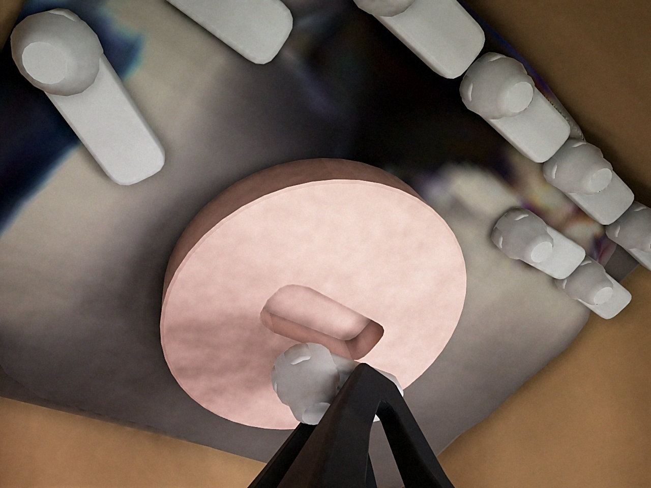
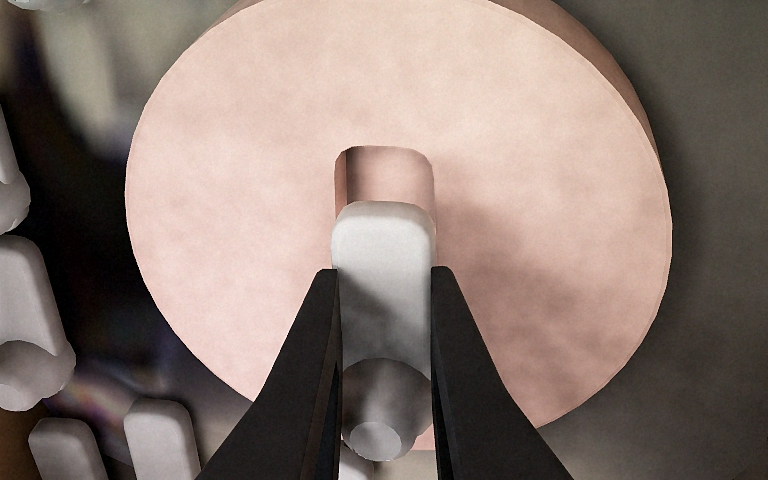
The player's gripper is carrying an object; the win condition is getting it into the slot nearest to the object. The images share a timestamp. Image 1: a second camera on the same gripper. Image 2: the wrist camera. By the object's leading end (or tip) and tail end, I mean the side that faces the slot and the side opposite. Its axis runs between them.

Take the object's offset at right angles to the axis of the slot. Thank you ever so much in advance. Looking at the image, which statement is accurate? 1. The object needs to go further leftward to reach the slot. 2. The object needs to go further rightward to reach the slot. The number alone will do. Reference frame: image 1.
2

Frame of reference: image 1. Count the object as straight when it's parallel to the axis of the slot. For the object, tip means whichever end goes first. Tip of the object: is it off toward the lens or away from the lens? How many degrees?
Toward the lens, 1.6°

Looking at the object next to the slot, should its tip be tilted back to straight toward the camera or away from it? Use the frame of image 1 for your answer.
Its tip should be tilted back away from the camera.

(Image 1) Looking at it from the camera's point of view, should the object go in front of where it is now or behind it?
front

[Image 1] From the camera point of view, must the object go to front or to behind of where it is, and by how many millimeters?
To front, 3.4 mm

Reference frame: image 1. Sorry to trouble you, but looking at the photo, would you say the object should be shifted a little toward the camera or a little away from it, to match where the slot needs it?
toward
